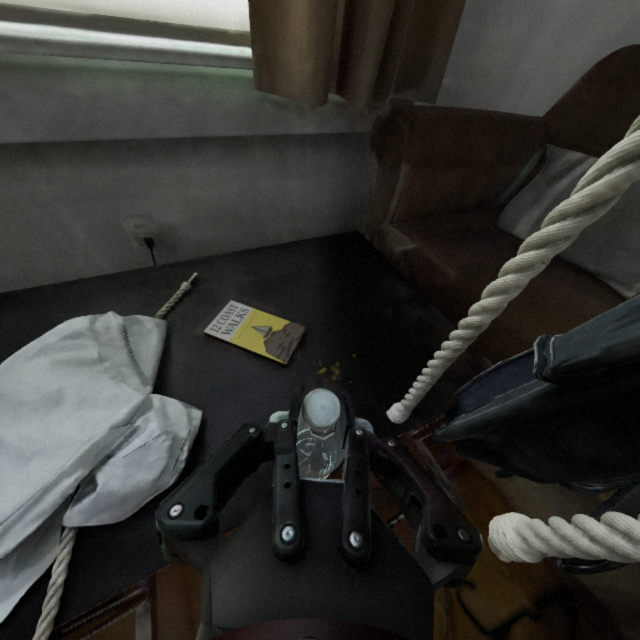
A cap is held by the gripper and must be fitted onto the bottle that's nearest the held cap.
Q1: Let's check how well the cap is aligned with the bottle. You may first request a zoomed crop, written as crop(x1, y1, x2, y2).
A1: crop(270, 370, 370, 470)
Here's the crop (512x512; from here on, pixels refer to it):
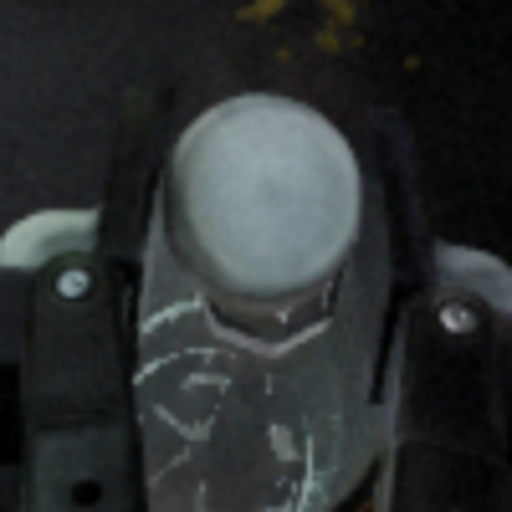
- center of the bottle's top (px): (269, 258)

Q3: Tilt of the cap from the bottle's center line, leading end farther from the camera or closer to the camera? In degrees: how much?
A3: farther, 4°
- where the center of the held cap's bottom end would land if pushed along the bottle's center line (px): (257, 217)
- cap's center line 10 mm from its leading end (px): (262, 193)
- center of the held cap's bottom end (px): (258, 211)

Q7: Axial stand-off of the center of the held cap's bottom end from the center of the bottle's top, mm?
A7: Unclear at this size: probably 0 to 14 mm. A closer look would help.

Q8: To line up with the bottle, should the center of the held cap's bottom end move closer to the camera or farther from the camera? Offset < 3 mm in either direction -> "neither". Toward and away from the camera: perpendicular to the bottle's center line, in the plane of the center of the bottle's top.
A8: closer
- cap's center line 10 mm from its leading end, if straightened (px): (265, 189)
